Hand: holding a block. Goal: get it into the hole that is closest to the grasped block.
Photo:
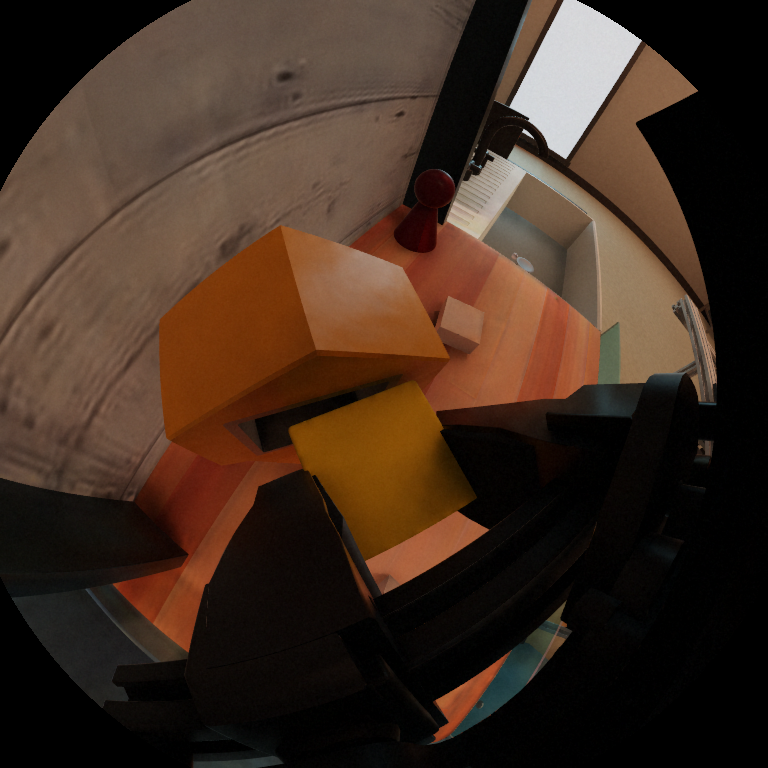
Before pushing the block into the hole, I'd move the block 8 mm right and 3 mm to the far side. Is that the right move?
Not yet. That move goes the wrong way. Tilt the block's back end 5° left and 6° to the far side, pivoting on its leading end. Move the block 8 mm left and 3 mm to the far side. Then slide it straight in.
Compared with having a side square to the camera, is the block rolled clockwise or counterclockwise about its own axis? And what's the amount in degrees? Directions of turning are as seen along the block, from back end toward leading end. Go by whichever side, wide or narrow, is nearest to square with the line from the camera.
Clockwise, 12°
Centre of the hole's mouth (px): (315, 423)
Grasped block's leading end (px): (350, 426)
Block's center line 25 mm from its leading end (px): (396, 517)
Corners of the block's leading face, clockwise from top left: (286, 426), (415, 377), (391, 425), (300, 462)
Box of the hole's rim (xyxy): [236, 380, 390, 452]
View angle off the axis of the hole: 76°
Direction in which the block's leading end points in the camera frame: [-0.45, -0.81, 0.37]
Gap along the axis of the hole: 4 mm
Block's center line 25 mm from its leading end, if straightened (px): (386, 521)
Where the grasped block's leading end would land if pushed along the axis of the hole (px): (344, 410)
